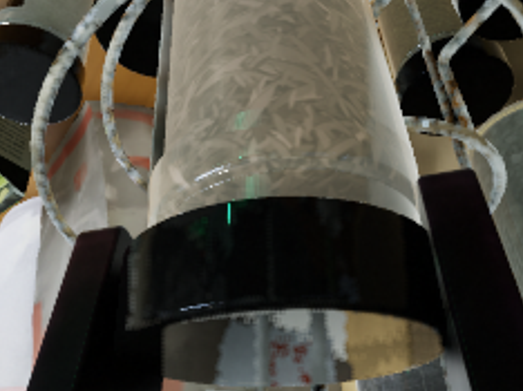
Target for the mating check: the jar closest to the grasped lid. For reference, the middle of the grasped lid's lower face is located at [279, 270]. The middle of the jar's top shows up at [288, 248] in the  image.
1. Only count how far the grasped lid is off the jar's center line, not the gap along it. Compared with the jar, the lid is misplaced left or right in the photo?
Left
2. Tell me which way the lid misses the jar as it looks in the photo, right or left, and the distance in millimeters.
Left, 1.7 millimeters
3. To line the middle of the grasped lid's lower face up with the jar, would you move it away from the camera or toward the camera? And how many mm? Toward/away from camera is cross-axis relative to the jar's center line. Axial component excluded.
Toward, 0.1 mm
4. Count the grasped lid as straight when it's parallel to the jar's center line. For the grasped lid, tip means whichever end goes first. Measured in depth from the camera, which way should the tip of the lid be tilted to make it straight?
Away from the camera
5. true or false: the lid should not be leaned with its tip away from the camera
false
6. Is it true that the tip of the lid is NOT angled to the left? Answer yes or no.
yes
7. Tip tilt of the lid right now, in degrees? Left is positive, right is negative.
-2°
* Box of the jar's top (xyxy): [147, 161, 428, 305]
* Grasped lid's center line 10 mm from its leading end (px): [282, 337]
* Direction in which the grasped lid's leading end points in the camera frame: [-0.02, -0.87, 0.49]
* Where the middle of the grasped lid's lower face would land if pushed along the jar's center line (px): [277, 249]
